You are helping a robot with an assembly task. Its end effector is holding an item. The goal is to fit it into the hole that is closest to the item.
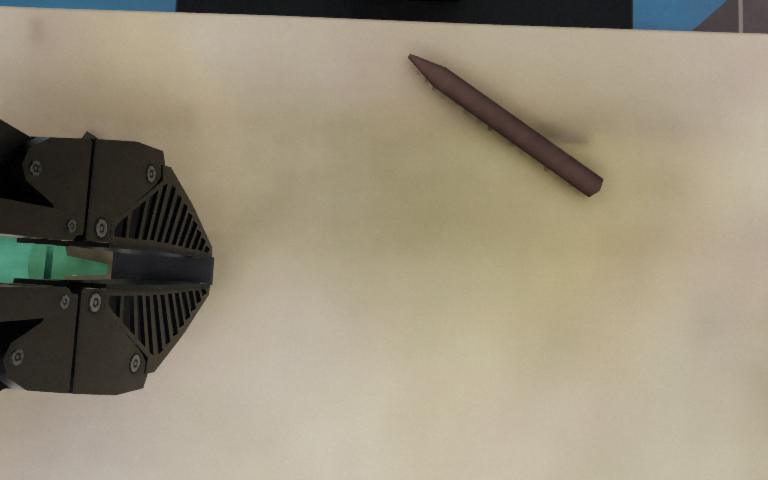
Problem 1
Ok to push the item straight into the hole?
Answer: Not yet. Swing the item's rear end 6° farther from the camera, pivoting on its leading end. Roll it 2° clockwise, as seen from its rear end. Then guide it straight in.
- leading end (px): [112, 265]
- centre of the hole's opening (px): [48, 263]
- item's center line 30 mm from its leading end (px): [191, 270]
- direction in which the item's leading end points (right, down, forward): [-0.99, -0.05, 0.11]
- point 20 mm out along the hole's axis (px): [103, 266]
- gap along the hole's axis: 24 mm
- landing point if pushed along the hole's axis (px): [48, 262]
